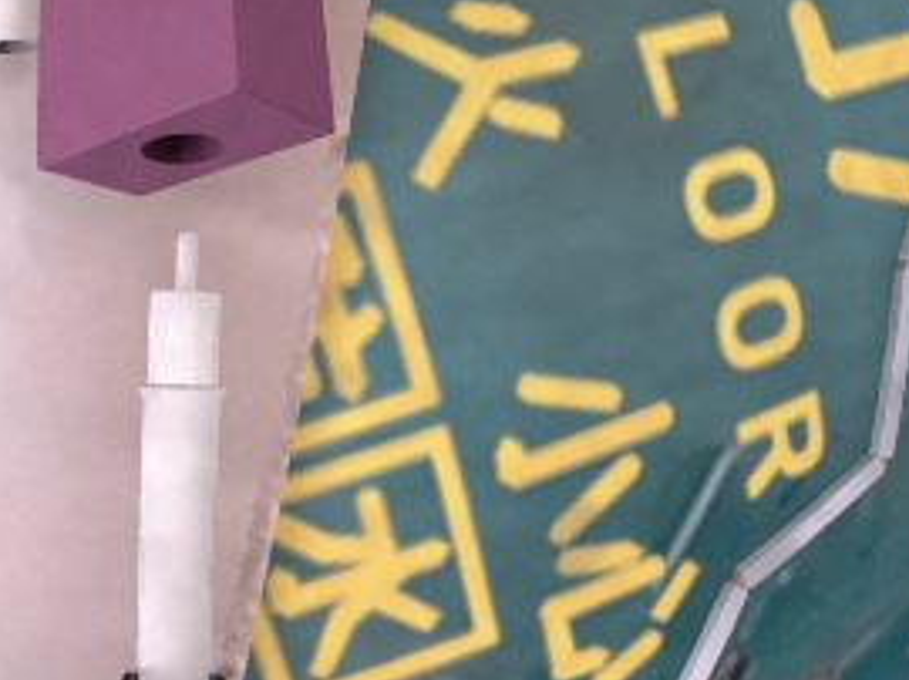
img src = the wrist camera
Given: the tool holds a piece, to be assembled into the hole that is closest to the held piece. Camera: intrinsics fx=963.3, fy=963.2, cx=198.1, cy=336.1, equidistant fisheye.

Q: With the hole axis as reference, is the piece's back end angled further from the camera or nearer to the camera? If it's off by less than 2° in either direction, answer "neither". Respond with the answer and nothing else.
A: further
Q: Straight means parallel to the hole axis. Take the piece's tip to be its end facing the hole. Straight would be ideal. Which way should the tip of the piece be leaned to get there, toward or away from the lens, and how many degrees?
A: Away from the lens, 8°
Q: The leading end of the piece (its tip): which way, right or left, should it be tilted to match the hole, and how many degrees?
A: Left, 4°
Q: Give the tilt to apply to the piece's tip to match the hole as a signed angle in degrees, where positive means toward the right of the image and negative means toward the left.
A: -4°
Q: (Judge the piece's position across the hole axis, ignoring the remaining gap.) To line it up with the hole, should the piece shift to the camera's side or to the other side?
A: the other side
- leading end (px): (187, 232)
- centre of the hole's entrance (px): (183, 149)
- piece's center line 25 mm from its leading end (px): (181, 416)
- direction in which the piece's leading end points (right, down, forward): [0.03, -1.00, 0.02]
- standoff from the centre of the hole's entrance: 0.0143 m
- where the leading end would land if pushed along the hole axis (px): (184, 133)
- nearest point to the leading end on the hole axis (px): (187, 244)
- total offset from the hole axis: 0.0062 m
